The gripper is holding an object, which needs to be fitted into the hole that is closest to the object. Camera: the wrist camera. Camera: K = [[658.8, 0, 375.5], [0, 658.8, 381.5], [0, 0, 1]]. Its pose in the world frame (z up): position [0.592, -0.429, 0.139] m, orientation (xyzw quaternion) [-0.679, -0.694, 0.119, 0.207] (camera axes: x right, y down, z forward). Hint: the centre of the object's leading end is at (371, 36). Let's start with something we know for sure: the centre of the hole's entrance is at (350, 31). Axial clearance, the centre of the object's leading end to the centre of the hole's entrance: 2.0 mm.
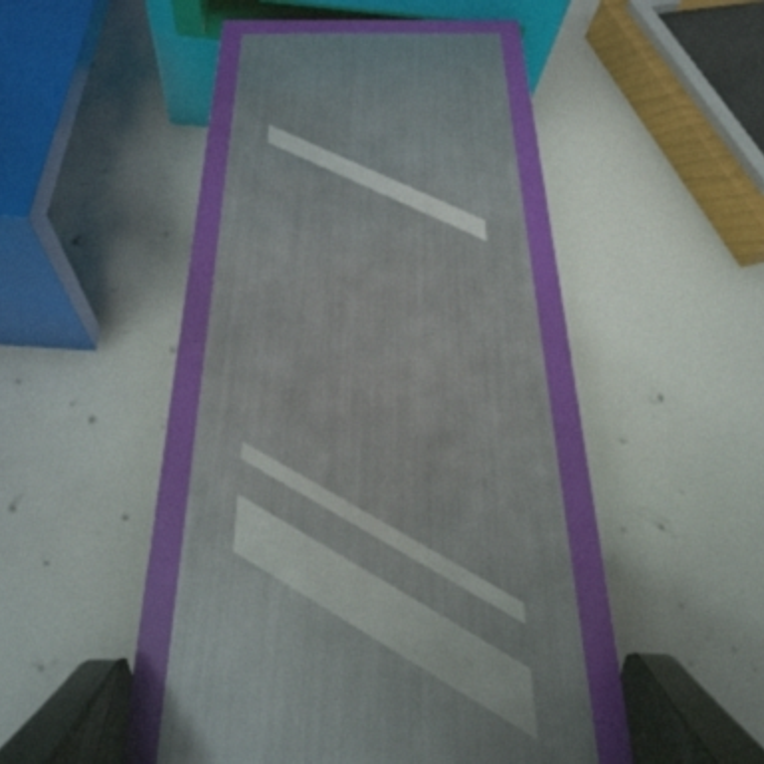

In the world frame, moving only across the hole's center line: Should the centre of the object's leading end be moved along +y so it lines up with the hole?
No
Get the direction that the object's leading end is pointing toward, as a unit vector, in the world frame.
[-1.00, 0.00, 0.02]
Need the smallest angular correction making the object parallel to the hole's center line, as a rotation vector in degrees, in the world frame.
[0, -1, 0]
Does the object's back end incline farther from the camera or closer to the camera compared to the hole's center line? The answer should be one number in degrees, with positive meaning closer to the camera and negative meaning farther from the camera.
-1
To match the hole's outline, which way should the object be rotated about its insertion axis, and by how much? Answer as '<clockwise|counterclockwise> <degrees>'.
clockwise 7
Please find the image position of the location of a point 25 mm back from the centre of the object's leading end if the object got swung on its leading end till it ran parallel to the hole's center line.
(371, 109)
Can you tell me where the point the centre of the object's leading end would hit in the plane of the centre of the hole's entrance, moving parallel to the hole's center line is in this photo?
(371, 30)
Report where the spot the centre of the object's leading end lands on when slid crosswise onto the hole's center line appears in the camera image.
(350, 36)
